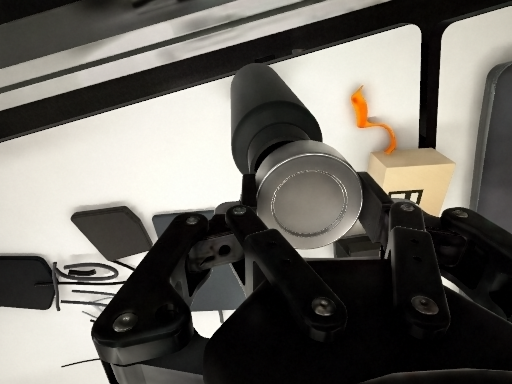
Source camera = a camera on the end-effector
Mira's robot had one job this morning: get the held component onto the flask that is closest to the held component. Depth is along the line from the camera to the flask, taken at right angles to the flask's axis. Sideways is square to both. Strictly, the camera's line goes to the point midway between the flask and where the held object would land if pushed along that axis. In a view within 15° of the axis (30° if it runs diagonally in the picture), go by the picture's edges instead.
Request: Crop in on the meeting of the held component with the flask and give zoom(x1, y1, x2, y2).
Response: zoom(230, 120, 400, 290)
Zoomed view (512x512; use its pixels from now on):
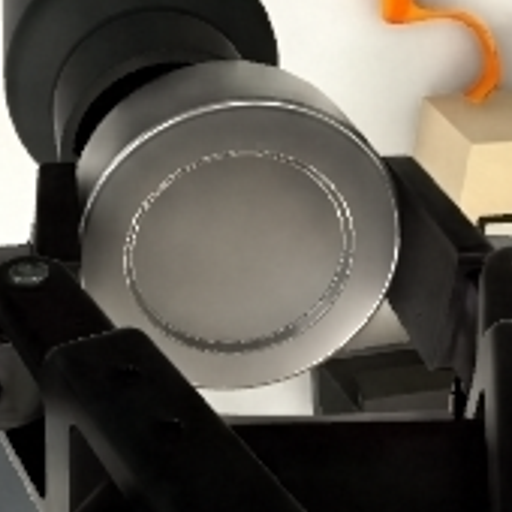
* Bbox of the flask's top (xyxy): [60, 49, 277, 247]
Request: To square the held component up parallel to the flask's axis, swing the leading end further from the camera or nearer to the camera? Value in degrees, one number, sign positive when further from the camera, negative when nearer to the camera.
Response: -5
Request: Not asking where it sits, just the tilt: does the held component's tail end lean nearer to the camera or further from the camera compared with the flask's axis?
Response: Nearer
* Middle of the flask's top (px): (168, 154)
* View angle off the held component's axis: 27°
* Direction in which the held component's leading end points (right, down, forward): [-0.02, -0.43, 0.90]
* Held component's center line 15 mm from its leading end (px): (232, 239)
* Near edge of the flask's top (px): (129, 57)
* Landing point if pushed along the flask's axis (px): (190, 139)
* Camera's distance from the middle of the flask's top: 20.0 cm
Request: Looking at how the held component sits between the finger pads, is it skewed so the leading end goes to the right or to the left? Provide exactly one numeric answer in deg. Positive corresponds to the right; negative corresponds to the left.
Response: 0
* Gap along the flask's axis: 28.8 mm
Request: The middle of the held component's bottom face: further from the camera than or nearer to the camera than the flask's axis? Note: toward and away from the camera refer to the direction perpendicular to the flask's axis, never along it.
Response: Nearer
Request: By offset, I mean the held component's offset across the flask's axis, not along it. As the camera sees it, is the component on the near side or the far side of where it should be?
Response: the near side
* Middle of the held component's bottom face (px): (218, 203)
